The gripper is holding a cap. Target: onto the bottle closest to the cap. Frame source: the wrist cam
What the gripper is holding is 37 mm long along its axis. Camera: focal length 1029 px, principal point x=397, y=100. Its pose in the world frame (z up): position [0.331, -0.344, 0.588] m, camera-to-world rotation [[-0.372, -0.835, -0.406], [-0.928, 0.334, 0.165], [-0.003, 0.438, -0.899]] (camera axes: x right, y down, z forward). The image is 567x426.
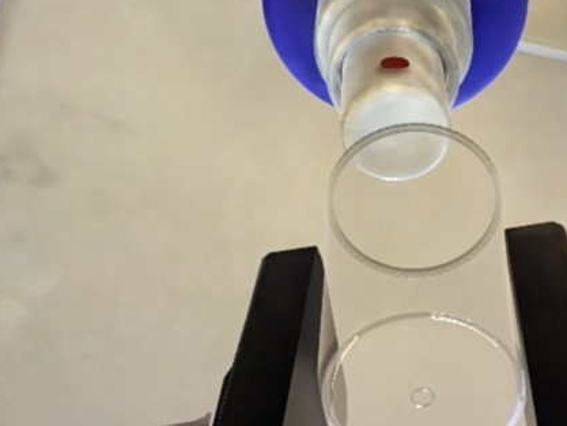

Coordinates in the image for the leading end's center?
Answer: x=414, y=201
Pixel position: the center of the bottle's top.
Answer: x=395, y=134
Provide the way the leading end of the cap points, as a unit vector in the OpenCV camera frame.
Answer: [-0.01, -0.44, 0.90]
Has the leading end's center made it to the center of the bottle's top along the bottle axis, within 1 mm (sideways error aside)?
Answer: no
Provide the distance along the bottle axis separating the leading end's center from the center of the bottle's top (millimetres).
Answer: 15 mm
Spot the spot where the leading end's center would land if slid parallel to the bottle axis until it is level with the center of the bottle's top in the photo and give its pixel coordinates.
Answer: x=413, y=146
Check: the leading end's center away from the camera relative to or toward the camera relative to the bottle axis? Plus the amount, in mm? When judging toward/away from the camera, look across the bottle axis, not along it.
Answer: away, 2 mm
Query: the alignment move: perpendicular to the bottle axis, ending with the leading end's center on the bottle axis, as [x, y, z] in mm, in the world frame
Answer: [2.7, 1.6, 0.0]
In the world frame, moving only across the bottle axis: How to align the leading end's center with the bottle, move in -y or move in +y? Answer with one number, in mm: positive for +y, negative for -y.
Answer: +2
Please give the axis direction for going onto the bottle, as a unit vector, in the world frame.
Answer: [0.00, 0.00, -1.00]
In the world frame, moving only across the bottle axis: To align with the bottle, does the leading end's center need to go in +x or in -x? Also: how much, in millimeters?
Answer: +x, 3 mm
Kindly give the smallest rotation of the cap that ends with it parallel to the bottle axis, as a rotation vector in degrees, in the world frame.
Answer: [-1, 0, 0]
